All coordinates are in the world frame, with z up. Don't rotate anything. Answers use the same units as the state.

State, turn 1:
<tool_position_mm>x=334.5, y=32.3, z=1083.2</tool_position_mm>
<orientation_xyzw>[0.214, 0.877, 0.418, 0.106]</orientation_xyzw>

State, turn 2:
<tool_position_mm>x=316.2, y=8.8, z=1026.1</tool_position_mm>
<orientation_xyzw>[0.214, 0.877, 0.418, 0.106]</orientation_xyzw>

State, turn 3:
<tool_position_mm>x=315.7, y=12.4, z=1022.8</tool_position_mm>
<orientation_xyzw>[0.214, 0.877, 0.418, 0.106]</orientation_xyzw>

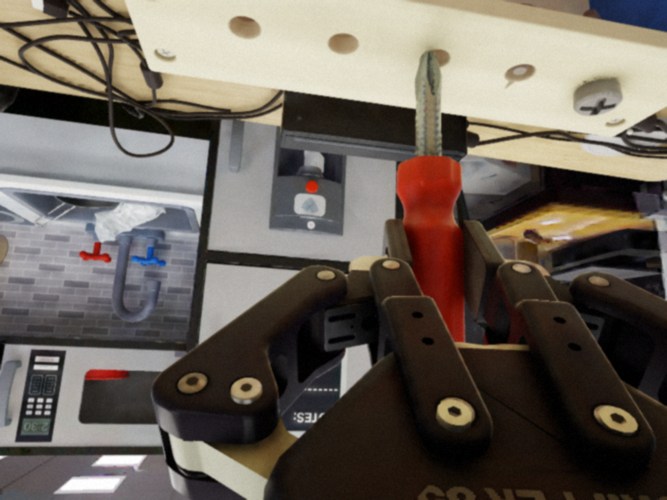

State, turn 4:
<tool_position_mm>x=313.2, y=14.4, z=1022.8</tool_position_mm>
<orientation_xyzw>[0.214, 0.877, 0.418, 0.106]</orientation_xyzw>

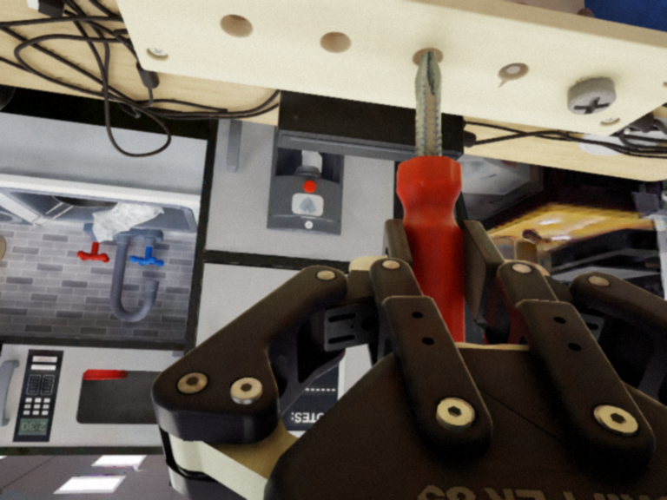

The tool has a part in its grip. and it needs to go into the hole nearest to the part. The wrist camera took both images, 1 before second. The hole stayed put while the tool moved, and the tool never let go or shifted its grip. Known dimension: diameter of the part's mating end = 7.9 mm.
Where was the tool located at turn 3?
x=315.7, y=12.4, z=1022.8
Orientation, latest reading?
[0.214, 0.877, 0.418, 0.106]
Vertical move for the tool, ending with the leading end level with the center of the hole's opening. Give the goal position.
x=313.2, y=14.4, z=1021.7
